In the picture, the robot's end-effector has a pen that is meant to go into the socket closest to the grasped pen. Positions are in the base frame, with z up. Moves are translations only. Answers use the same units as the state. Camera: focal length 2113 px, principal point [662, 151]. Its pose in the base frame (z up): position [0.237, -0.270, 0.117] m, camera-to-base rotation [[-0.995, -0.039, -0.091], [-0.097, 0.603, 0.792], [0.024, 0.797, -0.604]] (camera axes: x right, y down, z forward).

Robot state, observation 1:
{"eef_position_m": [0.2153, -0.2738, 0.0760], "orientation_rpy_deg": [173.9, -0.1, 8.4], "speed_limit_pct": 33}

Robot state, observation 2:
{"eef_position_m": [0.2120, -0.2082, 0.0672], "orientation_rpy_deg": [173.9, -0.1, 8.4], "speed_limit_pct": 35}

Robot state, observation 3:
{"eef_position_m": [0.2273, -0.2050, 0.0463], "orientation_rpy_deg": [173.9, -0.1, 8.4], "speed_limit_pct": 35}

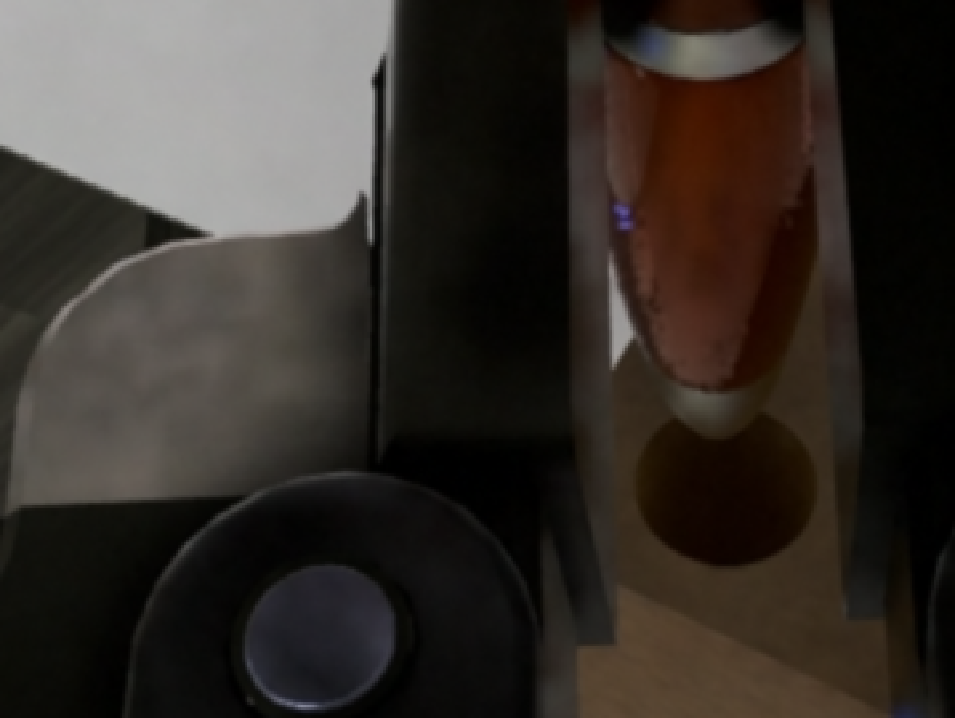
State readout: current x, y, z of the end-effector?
[0.2273, -0.2050, 0.0463]

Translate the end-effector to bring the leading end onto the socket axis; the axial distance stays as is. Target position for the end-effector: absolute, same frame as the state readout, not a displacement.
[0.2264, -0.2051, 0.0424]

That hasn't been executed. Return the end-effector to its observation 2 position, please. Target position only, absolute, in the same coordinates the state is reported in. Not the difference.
[0.2120, -0.2082, 0.0672]

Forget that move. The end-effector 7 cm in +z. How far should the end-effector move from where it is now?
[0.0000, 0.0000, 0.0700]

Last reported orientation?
[173.9, -0.1, 8.4]
